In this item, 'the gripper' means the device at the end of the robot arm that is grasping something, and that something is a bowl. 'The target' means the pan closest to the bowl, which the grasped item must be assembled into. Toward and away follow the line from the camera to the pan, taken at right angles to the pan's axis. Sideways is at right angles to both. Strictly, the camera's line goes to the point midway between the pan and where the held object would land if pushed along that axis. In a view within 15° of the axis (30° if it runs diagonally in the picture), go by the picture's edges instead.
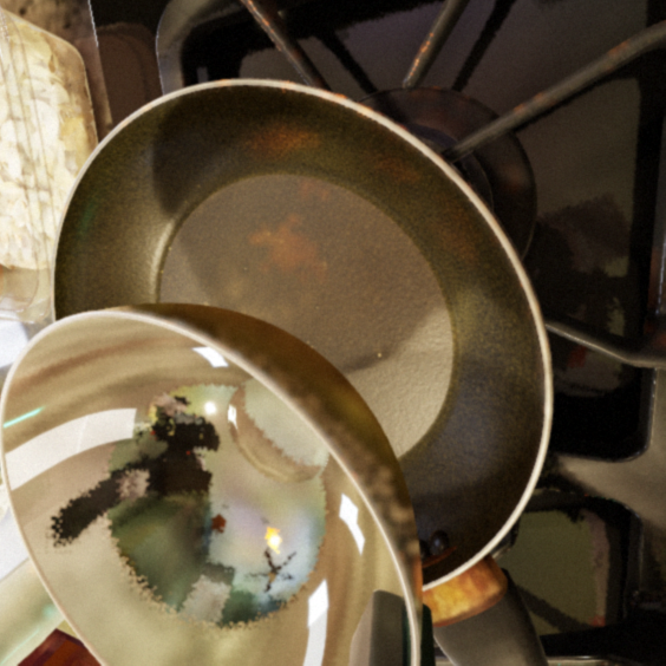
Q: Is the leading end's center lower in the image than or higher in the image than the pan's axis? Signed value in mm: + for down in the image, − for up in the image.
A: 23.2

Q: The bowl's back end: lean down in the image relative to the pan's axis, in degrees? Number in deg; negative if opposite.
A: -1

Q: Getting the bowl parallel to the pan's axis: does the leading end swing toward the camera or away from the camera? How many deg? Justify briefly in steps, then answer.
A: Leading end at (276, 430)
50 mm back along its center line: (184, 530)
If it were straight, that would be at (188, 531)
The difference has a component of 2.0 px away from the camera
At about 2.43 px/mm, that's 2.0 / 2.43 = 0.8 mm
Its back end leans asin(0.8 / 50) = 1° that way, so its leading end points toward the camera
Answer: 1 deg away
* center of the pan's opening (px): (244, 371)
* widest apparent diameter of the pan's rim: 550 px
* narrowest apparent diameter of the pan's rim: 442 px
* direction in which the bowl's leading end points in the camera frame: [0.45, -0.25, 0.86]
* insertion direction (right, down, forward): [0.43, -0.26, 0.87]
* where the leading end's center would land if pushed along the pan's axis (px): (289, 415)
